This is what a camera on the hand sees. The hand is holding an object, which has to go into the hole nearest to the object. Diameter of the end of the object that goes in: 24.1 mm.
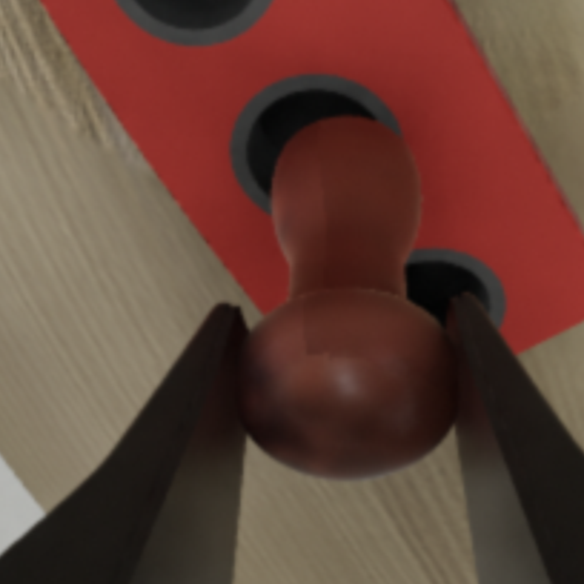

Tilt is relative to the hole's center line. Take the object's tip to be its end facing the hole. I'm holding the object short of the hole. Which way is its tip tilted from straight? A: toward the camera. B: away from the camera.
A
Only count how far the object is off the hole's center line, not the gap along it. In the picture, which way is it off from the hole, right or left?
right
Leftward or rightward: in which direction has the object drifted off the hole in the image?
Rightward
